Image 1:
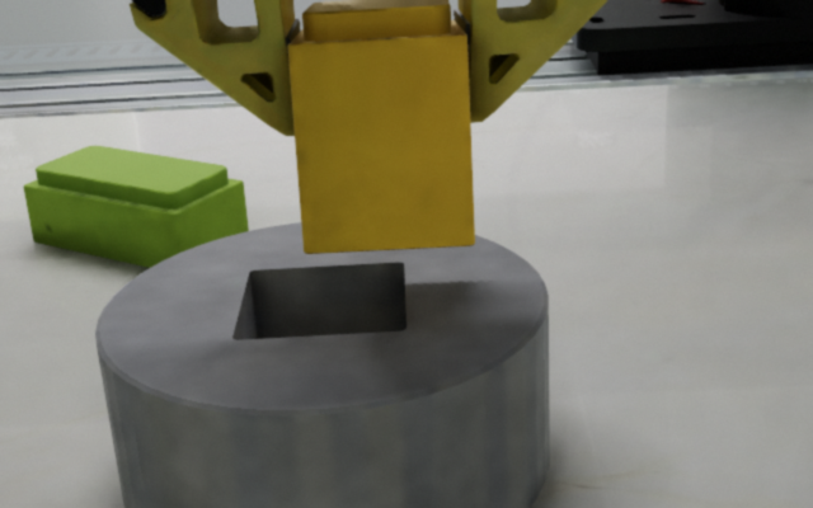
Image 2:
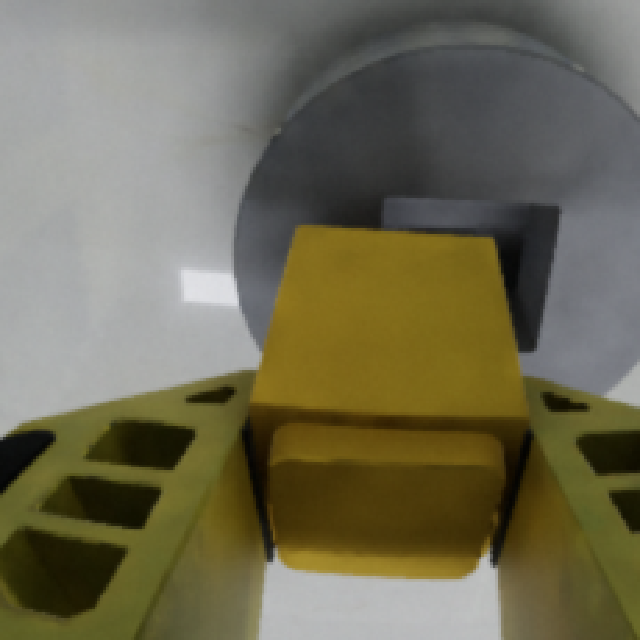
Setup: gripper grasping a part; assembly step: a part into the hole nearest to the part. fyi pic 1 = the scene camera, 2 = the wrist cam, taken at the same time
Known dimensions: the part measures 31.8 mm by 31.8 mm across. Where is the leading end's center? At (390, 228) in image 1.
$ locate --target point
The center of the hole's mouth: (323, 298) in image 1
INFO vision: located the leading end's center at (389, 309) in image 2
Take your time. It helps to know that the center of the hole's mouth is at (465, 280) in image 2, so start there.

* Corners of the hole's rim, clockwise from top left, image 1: (250, 270), (404, 261), (406, 330), (231, 340)
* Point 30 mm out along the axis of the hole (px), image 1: (311, 158)
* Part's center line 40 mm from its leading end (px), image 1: (378, 22)
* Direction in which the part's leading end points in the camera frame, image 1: [0.05, 0.96, 0.27]
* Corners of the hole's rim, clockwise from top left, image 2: (383, 196), (562, 205), (535, 353), (375, 347)
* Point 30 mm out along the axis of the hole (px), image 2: (482, 374)
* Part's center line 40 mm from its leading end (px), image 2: (382, 506)
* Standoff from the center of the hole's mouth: 15 mm
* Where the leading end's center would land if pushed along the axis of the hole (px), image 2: (390, 267)
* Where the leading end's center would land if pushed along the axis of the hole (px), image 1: (395, 299)
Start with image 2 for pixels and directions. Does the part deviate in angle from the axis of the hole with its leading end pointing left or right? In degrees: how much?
Right, 1°
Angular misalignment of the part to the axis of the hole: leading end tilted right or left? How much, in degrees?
Right, 1°
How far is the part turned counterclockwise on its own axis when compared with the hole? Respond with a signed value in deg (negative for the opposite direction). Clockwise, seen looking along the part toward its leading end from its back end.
-1
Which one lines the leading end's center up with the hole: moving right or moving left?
Right
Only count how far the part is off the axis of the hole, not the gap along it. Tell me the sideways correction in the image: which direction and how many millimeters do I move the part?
Right, 14 mm
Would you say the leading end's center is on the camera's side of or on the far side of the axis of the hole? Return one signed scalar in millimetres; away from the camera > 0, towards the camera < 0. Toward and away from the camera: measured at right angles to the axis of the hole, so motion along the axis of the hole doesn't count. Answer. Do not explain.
-4
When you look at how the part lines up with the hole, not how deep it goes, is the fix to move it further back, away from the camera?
Yes
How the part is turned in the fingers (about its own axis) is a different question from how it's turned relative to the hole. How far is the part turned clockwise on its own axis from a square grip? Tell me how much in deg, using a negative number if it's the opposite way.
1
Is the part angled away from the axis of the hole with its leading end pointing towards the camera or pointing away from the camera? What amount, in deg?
Towards, 7°
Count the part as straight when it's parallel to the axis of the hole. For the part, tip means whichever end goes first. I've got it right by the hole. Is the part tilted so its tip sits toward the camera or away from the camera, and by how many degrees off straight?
Tip toward the camera, 7°
